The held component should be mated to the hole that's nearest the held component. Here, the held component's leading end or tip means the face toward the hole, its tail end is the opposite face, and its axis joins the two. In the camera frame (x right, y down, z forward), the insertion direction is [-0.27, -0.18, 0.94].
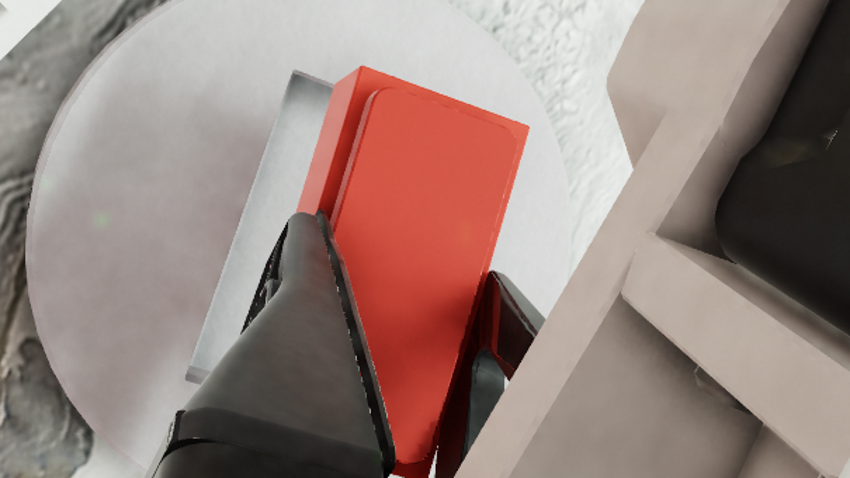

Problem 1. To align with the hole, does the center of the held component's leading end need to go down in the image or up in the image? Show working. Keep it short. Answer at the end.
Leading end at (365, 274), hole at (318, 252)
Gap along the axis ≈ 30.6 mm
Pushed straight in, it lands at (325, 246)
Its miss has a component of 6.5 px up in the image
Scale that way ≈ 4.64 px/mm
Offset = 6.5 / 4.64 = 1.4 mm
=> Down
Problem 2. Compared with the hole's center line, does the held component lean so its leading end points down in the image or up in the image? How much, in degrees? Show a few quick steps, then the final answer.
Leading end at (365, 274)
20 mm back along its center line: (395, 276)
If it were straight, that would be at (398, 297)
The difference has a component of 21.0 px up in the image
At about 5.83 px/mm, that's 21.0 / 5.83 = 3.6 mm
Its tail end leans asin(3.6 / 20) = 10° that way, so its leading end points down in the image
=> Down, 10°
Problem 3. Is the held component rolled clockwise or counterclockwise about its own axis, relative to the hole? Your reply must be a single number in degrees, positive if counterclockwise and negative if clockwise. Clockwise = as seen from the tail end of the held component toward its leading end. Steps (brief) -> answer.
Across its leading end, its midline runs from (315, 441) to (414, 110)
Matched to the hole, that would run from (313, 440) to (416, 111)
So it's rolled about 1° counterclockwise
=> 1
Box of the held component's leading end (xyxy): [232, 81, 491, 463]
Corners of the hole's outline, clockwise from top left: (293, 68), (449, 128), (341, 423), (183, 380)
